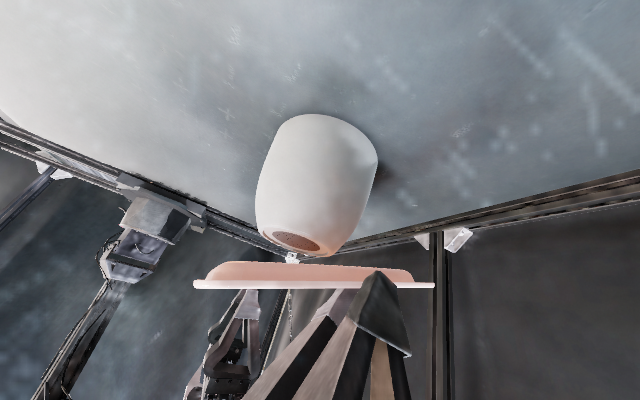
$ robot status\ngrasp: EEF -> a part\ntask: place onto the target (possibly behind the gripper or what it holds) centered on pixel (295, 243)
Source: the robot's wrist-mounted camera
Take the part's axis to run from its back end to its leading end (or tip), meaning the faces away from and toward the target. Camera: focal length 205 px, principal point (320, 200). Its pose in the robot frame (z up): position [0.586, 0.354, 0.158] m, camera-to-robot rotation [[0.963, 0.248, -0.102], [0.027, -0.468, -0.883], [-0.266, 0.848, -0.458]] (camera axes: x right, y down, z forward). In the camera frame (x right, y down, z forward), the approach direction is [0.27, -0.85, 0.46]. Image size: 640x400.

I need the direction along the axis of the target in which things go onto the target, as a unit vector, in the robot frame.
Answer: [0.00, 0.00, -1.00]

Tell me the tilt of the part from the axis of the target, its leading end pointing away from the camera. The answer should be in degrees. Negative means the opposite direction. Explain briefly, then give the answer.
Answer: If it were straight, the part would be seen about 84° from end-on
It's seen about 88° from end-on
Its back end leans 88 - 84 = 4° away from the camera, so its leading end points towards the camera
Answer: -4

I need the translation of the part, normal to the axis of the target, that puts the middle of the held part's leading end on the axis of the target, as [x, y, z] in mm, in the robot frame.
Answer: [1.0, 13.1, 0.0]

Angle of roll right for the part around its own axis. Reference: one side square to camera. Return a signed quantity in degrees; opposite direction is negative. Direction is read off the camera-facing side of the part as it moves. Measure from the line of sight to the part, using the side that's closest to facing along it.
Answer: 20

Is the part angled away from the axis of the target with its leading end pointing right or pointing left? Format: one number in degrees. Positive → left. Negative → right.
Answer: 16

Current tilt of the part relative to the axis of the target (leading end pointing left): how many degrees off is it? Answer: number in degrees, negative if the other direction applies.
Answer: 16

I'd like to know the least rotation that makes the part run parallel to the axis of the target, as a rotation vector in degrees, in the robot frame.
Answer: [-6, -15, 0]

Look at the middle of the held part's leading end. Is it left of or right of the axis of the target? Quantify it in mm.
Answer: right, 1.1 mm

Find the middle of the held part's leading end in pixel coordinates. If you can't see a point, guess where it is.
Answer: (287, 271)

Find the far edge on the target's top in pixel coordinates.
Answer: (292, 251)

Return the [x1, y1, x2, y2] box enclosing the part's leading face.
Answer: [208, 258, 421, 274]

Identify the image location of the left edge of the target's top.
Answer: (257, 231)

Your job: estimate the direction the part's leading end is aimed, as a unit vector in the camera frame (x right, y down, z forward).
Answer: [0.01, -0.93, 0.37]

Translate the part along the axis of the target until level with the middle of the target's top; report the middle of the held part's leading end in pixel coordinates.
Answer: (295, 247)

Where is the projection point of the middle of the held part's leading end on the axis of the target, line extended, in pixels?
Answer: (286, 269)
